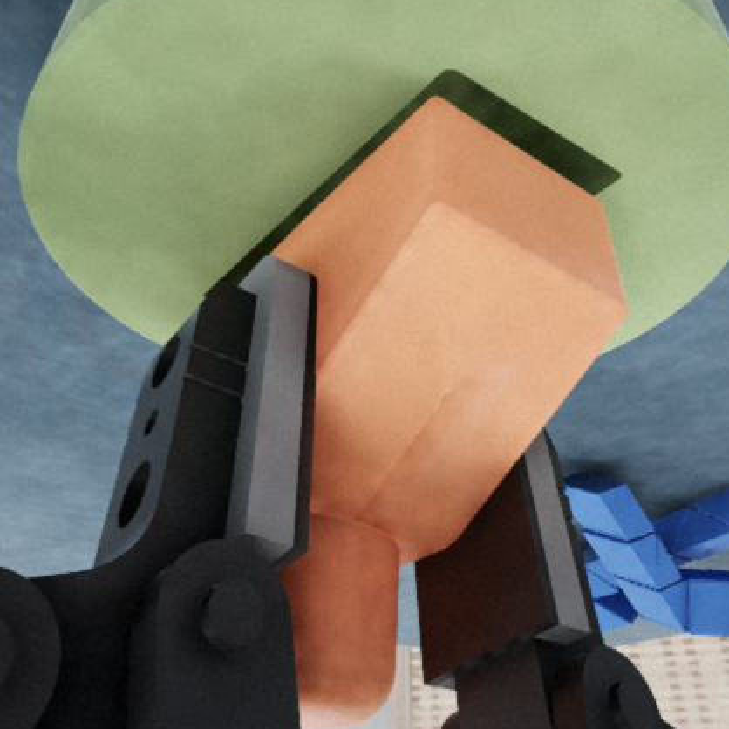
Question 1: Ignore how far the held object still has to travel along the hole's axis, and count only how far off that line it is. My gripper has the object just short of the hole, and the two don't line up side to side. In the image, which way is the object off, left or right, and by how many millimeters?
Left, 1.6 mm
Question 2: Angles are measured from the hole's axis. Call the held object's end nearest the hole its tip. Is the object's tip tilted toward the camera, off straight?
No.
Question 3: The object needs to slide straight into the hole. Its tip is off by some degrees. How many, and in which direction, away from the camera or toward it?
3 degrees, away from the camera.
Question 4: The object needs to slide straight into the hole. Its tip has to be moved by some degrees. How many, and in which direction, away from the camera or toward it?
3 degrees, toward the camera.
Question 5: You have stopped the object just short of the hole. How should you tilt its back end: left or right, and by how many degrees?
Right, 2°
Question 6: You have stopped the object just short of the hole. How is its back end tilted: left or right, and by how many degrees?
Left, 2°
